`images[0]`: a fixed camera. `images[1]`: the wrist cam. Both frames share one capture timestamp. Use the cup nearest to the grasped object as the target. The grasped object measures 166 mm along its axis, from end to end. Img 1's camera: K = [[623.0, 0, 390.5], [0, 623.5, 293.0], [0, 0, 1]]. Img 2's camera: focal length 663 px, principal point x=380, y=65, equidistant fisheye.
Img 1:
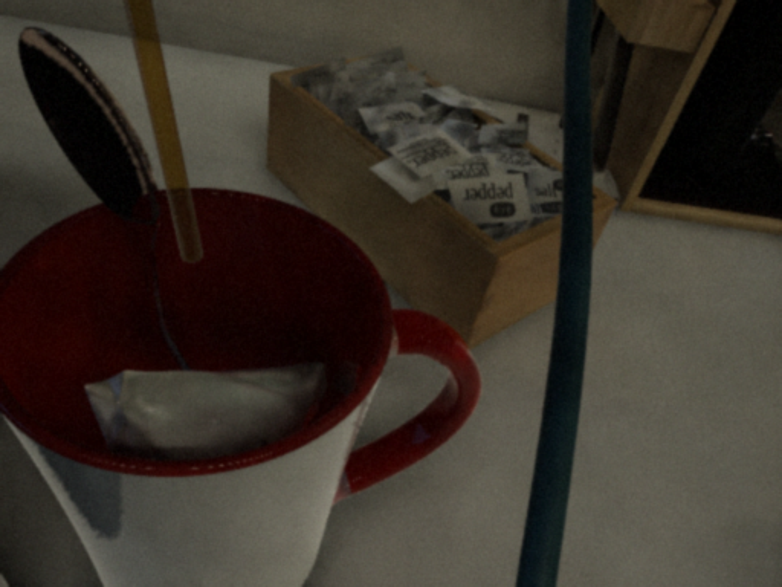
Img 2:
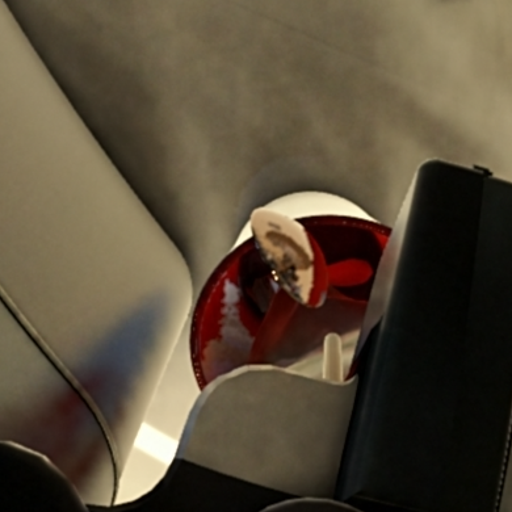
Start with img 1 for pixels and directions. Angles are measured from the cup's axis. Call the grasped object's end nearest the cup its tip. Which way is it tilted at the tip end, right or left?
right
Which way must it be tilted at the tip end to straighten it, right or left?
left
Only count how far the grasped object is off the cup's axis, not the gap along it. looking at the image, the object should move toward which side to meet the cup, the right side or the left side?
the right side
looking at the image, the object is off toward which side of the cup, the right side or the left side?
the left side
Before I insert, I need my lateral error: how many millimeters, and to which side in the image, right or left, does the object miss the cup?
1.4 mm, left
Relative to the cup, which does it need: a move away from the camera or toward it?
toward
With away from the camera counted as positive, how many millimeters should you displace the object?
-6.2 mm
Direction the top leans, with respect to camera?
Away from the camera.
